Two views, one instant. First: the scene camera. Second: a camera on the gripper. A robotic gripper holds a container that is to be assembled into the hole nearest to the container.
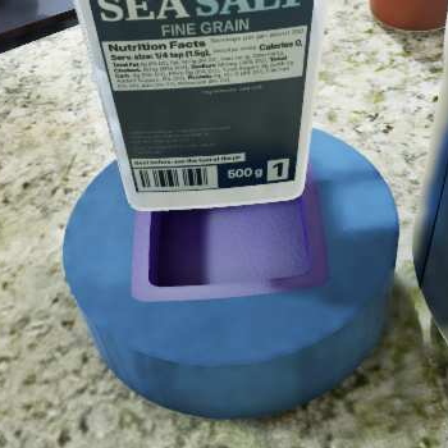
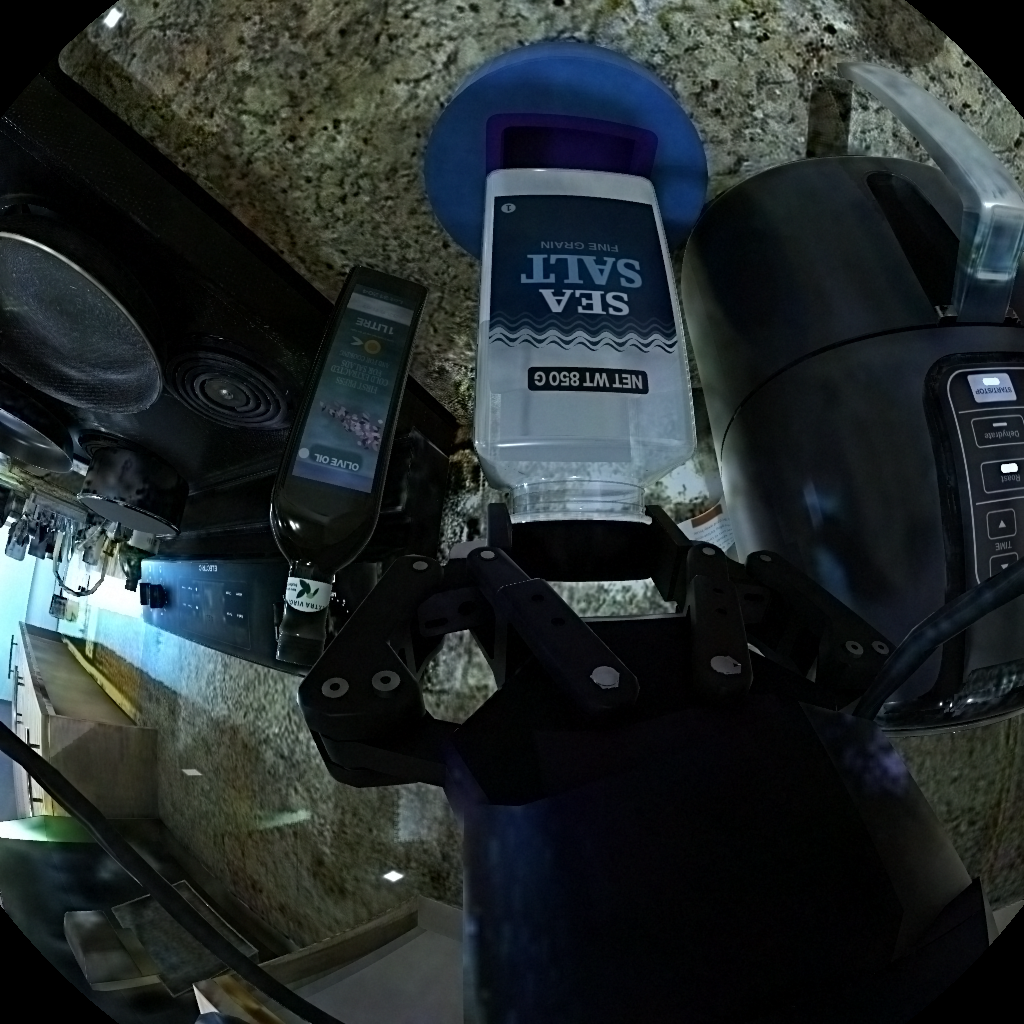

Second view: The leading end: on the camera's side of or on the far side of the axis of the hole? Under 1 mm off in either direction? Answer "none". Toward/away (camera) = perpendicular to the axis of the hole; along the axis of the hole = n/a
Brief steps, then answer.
The second view: leading end at [564, 220], hole at [566, 186]
The first view: leading end at [211, 139], hole at [226, 221]
Let g be the gap along the axis, d the offset away from the second view's camera, and s the offset to the right in the second view
s ≈ -1.1 mm
In the second view it looks 17.8 mm out along the axis: 0.48 g + 0.88 d = 17.8
In the first view it looks 36.2 mm out along the axis: 0.7 g - 0.72 d + 0.03 s = 36.2
Solving: g = 46.5 mm, d = -5.1 mm
Answer: camera's side
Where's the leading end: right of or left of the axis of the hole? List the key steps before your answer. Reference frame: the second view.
Leading end at [564, 220], hole at [566, 186]
Gap along the axis ≈ 46.6 mm
Pushed straight in, it lands at [564, 179]
Its miss has a component of 2.0 px left
Scale that way ≈ 1.79 px/mm
Offset = 2.0 / 1.79 = 1.1 mm
Answer: left
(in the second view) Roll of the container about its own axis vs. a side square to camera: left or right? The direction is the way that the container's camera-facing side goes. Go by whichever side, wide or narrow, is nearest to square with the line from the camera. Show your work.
Across its leading end, its midline runs from [491, 220] to [636, 226]
Square to the camera, that would run from [492, 226] to [637, 220]
So it's rolled about 7° right
Answer: right
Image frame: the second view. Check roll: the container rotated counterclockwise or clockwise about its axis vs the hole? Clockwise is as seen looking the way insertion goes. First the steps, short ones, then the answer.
Across its leading end, its midline runs from [491, 220] to [636, 226]
Matched to the hole, that would run from [491, 218] to [635, 227]
So it's rolled about 2° counterclockwise
Answer: counterclockwise
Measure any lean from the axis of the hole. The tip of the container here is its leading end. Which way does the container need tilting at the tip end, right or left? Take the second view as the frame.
Right
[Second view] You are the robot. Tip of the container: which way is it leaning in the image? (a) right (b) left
b
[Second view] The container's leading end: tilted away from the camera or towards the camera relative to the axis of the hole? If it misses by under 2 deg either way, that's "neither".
towards
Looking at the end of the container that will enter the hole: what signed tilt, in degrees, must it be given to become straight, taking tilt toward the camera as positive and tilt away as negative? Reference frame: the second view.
-13°
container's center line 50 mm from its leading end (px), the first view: [205, 54]
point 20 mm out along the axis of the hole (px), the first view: [222, 191]
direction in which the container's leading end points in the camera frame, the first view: [0.05, 0.46, 0.89]
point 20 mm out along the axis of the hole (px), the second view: [566, 203]
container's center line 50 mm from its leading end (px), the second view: [570, 300]
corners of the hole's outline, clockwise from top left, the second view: [499, 123], [645, 139], [619, 244], [499, 232]
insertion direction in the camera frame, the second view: [0.07, -0.94, 0.33]
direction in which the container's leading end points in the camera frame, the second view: [0.01, -0.99, 0.12]
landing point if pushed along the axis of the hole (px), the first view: [222, 214]
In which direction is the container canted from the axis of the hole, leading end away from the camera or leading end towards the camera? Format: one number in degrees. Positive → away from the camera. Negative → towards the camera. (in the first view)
13
